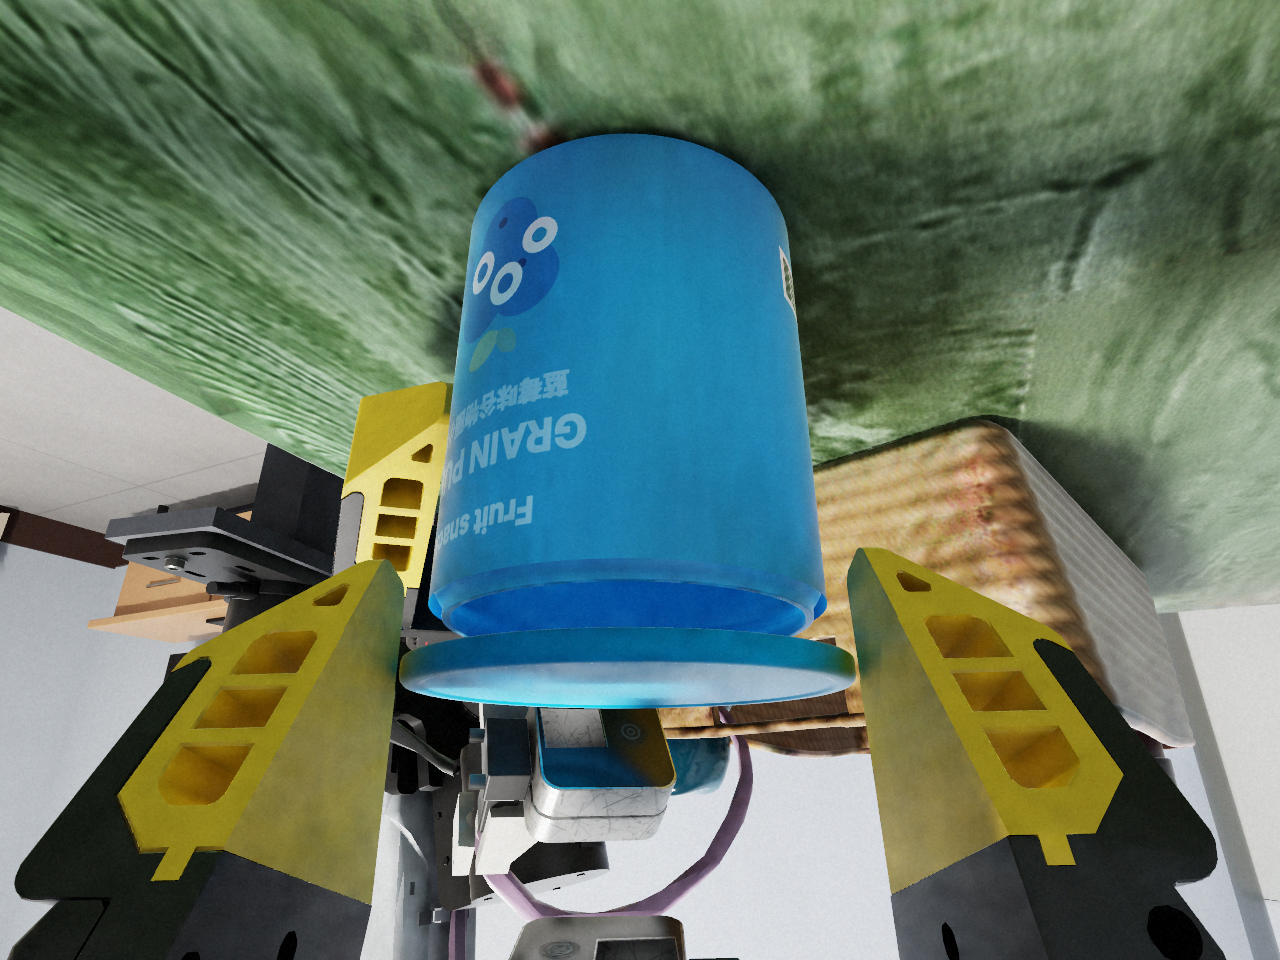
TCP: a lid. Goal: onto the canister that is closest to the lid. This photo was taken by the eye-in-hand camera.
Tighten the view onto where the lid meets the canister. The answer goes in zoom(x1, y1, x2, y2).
zoom(150, 240, 870, 960)
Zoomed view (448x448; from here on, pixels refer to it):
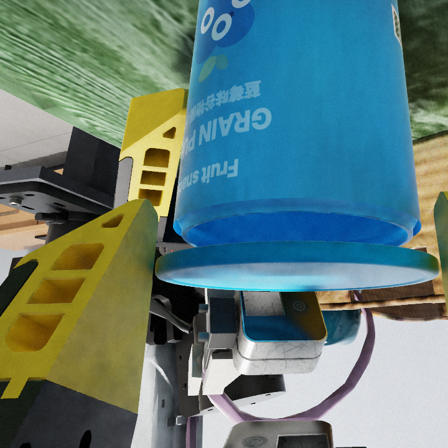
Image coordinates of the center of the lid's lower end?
[297, 265]
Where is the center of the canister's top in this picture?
[297, 241]
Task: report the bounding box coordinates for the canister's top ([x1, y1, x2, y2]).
[180, 211, 412, 260]
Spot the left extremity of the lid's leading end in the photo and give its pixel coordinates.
[161, 265]
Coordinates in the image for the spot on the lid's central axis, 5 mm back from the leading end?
[297, 279]
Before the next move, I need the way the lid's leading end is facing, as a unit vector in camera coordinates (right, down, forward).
[0.00, -0.93, 0.38]
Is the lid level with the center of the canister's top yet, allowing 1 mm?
No
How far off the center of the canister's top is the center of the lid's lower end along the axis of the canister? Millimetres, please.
11 mm
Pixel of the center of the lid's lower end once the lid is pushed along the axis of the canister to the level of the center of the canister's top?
[297, 237]
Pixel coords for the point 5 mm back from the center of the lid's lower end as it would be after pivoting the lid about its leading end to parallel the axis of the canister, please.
[297, 279]
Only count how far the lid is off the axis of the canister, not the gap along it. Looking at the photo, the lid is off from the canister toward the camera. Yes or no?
Yes
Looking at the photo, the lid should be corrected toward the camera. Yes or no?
No
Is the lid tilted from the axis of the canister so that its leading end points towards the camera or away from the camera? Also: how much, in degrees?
1.2 degrees towards
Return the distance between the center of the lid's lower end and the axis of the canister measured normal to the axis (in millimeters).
7
